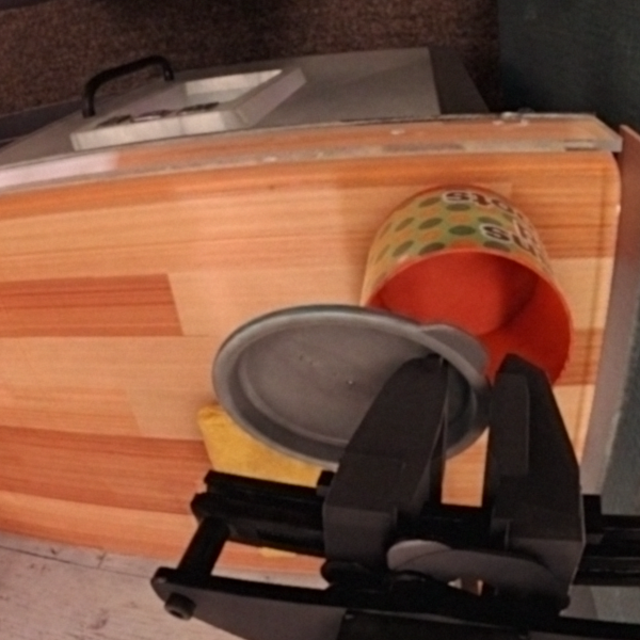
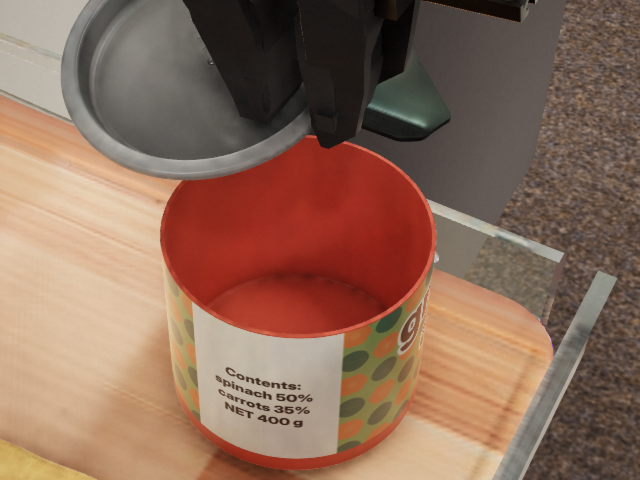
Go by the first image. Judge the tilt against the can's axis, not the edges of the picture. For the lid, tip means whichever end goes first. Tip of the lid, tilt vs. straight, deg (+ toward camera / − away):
16.2°
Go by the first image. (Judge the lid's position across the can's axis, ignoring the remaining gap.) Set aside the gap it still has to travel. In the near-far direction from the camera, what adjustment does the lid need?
Move it farther from the camera.
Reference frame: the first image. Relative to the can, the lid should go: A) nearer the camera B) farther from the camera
B
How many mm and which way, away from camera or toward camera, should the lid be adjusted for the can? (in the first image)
8.6 mm away from the camera.
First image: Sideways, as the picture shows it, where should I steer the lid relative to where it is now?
Further right
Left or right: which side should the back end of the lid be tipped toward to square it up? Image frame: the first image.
Right
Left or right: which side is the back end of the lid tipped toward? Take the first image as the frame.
Left
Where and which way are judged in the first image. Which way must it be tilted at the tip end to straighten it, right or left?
left
